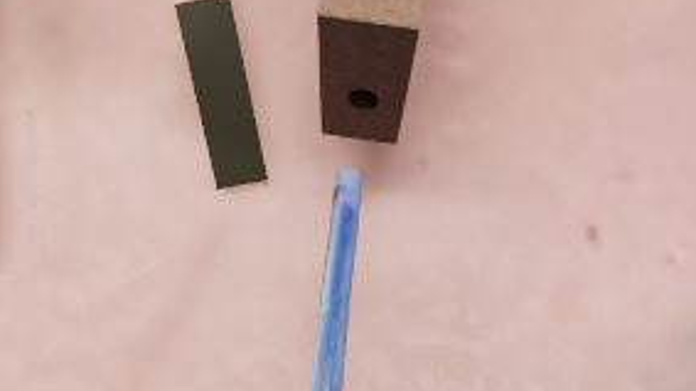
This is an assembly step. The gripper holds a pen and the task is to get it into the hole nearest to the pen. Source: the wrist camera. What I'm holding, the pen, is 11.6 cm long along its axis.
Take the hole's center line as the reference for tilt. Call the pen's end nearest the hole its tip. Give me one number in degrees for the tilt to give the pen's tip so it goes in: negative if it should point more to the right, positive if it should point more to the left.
-3°

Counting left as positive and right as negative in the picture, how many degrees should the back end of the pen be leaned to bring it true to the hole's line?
3°

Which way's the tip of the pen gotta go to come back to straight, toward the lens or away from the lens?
Toward

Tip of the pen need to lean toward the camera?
Yes

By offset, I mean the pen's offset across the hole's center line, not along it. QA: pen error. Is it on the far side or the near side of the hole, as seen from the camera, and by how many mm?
Far side, 3.1 mm

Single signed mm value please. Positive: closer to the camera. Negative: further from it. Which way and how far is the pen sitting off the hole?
-3.1

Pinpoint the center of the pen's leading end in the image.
(349, 176)

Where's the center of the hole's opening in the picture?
(362, 99)

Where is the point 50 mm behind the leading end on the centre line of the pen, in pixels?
(331, 354)

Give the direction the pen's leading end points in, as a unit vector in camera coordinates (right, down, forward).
[0.08, -0.94, 0.34]

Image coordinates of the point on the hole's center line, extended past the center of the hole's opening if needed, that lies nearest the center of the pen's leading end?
(351, 170)

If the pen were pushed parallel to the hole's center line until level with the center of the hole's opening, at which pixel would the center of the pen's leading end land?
(360, 106)
